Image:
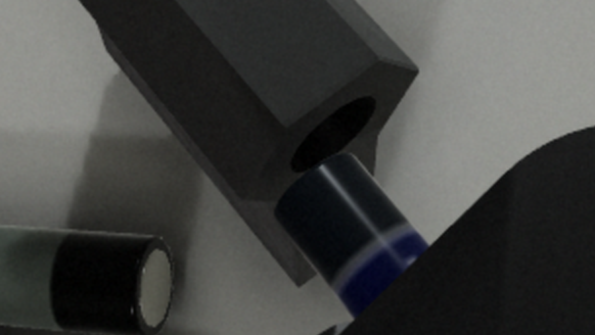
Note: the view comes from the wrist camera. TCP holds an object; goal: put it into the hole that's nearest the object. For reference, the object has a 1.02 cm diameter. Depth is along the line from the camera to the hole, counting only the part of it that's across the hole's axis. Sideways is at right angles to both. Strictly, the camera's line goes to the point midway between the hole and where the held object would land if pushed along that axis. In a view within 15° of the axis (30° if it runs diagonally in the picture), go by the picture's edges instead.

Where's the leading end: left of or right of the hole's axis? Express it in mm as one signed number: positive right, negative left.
-5
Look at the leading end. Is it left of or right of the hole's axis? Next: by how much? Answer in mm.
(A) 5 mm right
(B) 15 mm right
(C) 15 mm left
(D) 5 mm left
D
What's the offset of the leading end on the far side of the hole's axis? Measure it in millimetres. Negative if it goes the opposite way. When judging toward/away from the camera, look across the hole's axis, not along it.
-5
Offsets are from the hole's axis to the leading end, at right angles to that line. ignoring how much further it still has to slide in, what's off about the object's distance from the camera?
it's too close
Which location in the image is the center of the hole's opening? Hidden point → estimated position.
(333, 135)
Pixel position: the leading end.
(306, 177)
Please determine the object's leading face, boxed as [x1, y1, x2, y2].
[266, 143, 345, 211]
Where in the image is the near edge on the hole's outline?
(322, 120)
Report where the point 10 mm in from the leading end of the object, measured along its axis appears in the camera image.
(368, 252)
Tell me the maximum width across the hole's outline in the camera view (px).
109
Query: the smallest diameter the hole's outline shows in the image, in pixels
34
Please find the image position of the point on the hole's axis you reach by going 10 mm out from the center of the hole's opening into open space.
(394, 204)
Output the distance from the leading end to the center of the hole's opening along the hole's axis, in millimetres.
3
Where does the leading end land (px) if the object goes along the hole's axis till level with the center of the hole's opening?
(287, 155)
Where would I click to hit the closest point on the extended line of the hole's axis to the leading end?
(352, 156)
